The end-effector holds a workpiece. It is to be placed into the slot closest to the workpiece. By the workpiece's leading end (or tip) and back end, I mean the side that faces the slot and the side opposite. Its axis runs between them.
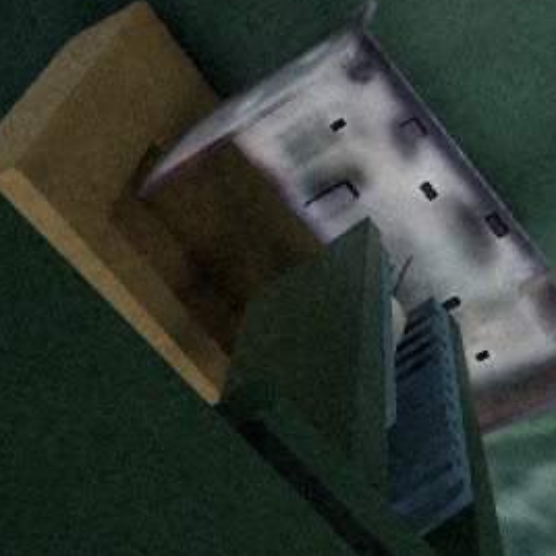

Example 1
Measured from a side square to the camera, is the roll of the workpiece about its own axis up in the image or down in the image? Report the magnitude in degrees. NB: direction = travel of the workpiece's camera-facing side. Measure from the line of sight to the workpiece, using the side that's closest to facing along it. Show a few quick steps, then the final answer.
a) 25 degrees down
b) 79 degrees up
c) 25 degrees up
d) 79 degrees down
Across its leading end, its midline runs from [158, 161] to [408, 432]
Square to the camera, that would run from [197, 134] to [385, 478]
So it's rolled about 25° down in the image
Answer: a
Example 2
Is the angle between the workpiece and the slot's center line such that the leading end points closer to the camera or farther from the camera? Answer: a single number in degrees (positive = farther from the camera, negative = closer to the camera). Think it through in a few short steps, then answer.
If it were straight, the workpiece would be seen about 57° from end-on
It's seen about 57° from end-on
Its back end leans 57 - 57 = 0°
Answer: 0
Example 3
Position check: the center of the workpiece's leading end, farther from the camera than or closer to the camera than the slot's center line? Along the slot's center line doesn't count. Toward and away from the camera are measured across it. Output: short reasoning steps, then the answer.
Leading end at [291, 305], slot at [248, 318]
Gap along the axis ≈ 13.1 mm
Pushed straight in, it lands at [233, 325]
Its miss has a component of 16.1 px closer to the camera
Scale that way ≈ 3.19 px/mm
Offset = 16.1 / 3.19 = 5.0 mm
Answer: Closer
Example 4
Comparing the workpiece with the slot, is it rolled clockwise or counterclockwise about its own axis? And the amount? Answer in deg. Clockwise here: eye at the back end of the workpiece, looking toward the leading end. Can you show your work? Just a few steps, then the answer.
Across its leading end, its midline runs from [158, 161] to [408, 432]
Matched to the slot, that would run from [153, 169] to [409, 423]
So it's rolled about 4° clockwise
Answer: Clockwise, 4 degrees
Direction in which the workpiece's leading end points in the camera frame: [-0.78, 0.44, 0.45]
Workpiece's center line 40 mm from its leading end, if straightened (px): [491, 237]
